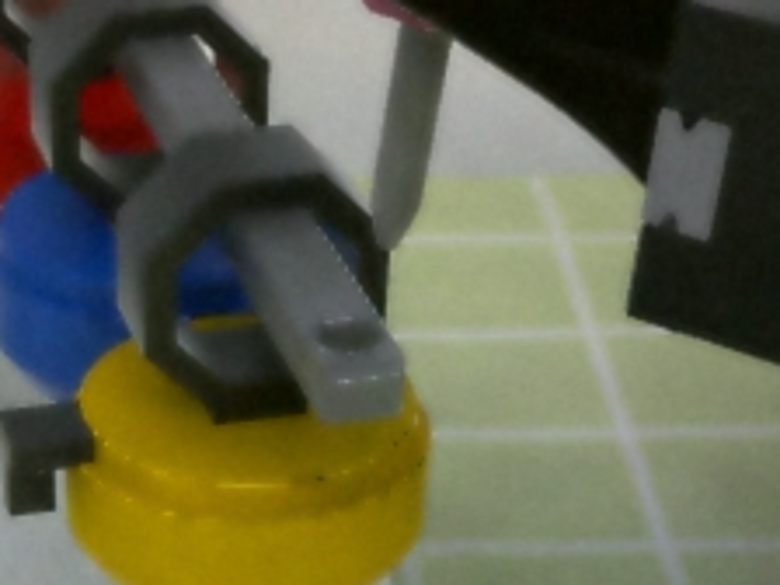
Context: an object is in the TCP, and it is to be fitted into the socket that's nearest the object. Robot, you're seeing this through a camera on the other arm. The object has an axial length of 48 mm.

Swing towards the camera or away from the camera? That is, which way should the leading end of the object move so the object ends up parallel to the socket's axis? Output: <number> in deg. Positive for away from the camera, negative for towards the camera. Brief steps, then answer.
If it were straight, the object would be seen about 64° from end-on
It's seen about 65° from end-on
Its rear end leans 65 - 64 = 1° away from the camera, so its leading end points towards the camera
Answer: 1
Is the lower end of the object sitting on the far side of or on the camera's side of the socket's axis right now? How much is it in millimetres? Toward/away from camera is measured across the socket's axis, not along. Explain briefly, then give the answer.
Leading end at (387, 247), socket at (348, 333)
Gap along the axis ≈ 9.1 mm
Pushed straight in, it lands at (381, 326)
Its miss has a component of 9.0 px away from the camera
Scale that way ≈ 4.53 px/mm
Offset = 9.0 / 4.53 = 2.0 mm
Answer: far side, 2.0 mm
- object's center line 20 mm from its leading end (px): (420, 61)
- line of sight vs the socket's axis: 62°
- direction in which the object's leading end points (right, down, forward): [-0.11, 0.77, 0.63]
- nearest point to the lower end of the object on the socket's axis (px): (352, 254)
